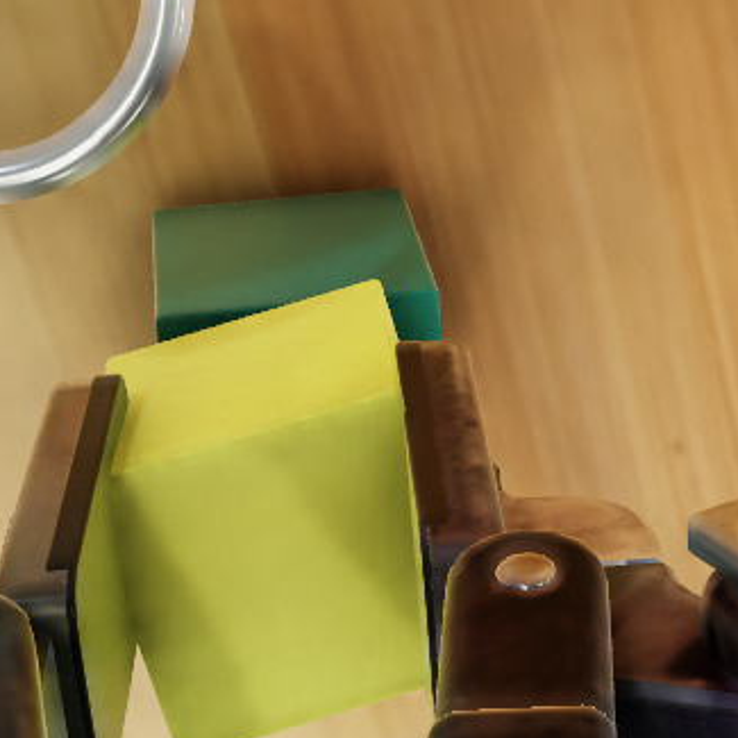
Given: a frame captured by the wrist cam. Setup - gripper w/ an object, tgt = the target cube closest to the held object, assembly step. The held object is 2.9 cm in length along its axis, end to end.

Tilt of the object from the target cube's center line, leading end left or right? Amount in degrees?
right, 3°
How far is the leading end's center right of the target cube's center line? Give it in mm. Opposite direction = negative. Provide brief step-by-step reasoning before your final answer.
Leading end at [283, 441], target cube at [306, 430]
Gap along the axis ≈ 2.8 mm
Pushed straight on, it lands at [281, 428]
Its miss has a component of 24.9 px left
Scale that way ≈ 9.59 px/mm
Offset = 24.9 / 9.59 = 2.6 mm
=> -2.6
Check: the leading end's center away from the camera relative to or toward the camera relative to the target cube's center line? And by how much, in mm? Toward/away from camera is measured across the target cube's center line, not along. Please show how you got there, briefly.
Leading end at [283, 441], target cube at [306, 430]
Gap along the axis ≈ 2.8 mm
Pushed straight on, it lands at [281, 428]
Its miss has a component of 7.3 px toward the camera
Scale that way ≈ 8.45 px/mm
Offset = 7.3 / 8.45 = 0.9 mm
=> toward, 0.9 mm
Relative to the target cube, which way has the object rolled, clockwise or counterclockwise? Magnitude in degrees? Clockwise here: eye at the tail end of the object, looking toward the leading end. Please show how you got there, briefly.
Across its leading end, its midline runs from [148, 481] to [417, 401]
Matched to the target cube, that would run from [142, 452] to [422, 430]
So it's rolled about 13° counterclockwise
=> counterclockwise, 13°
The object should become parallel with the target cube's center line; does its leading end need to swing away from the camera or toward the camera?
toward
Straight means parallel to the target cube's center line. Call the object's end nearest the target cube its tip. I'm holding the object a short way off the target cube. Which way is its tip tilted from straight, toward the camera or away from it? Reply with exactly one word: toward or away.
away
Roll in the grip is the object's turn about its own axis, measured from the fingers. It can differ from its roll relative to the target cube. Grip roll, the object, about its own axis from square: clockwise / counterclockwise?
counterclockwise
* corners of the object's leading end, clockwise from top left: [105, 357], [378, 275], [455, 522], [190, 602]
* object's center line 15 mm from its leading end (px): [284, 507]
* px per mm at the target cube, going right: 9.6
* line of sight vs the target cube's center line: 30°
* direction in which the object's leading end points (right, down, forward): [-0.08, -0.22, 0.97]
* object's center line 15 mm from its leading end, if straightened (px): [295, 519]
